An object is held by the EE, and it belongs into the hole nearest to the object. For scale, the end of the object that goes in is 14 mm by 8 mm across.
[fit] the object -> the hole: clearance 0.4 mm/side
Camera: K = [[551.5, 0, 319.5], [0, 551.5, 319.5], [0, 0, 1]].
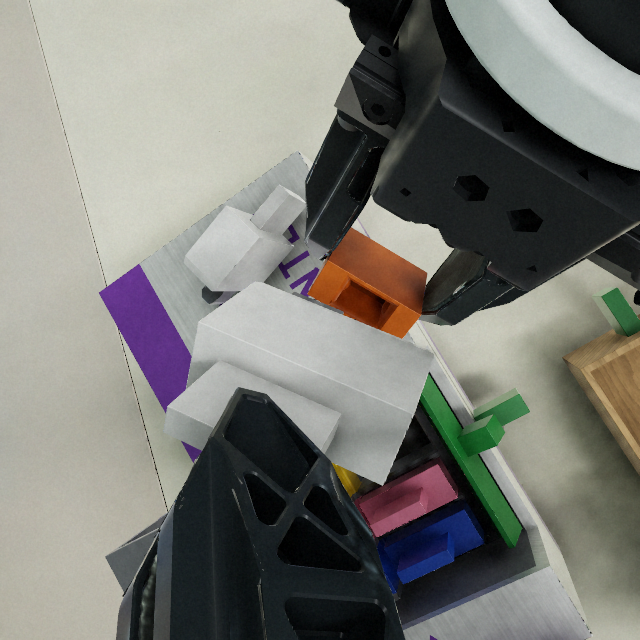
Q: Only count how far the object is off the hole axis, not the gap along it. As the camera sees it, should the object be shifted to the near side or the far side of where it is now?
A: the far side
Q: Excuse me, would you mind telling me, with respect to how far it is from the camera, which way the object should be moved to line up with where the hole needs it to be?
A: Farther from the camera
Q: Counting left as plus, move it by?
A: -10.9 mm
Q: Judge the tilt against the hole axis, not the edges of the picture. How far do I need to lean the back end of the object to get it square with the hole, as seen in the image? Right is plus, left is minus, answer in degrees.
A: 8.7°
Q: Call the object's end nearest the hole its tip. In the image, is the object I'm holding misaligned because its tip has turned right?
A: Yes
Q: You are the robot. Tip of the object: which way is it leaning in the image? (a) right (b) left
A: a
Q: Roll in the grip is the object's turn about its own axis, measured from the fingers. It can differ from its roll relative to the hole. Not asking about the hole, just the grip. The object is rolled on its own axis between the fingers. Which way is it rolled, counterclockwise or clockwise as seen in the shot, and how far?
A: Counterclockwise, 13.5°
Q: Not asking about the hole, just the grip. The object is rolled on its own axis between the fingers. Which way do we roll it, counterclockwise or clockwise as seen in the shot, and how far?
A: Clockwise, 13.5°
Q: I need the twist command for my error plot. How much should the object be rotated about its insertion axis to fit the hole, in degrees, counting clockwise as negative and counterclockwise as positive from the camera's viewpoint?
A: -14.3°
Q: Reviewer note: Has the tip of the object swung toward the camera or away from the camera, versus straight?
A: The tip has swung 7.7° away from the camera.
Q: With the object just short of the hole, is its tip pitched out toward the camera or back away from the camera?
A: Back away from the camera
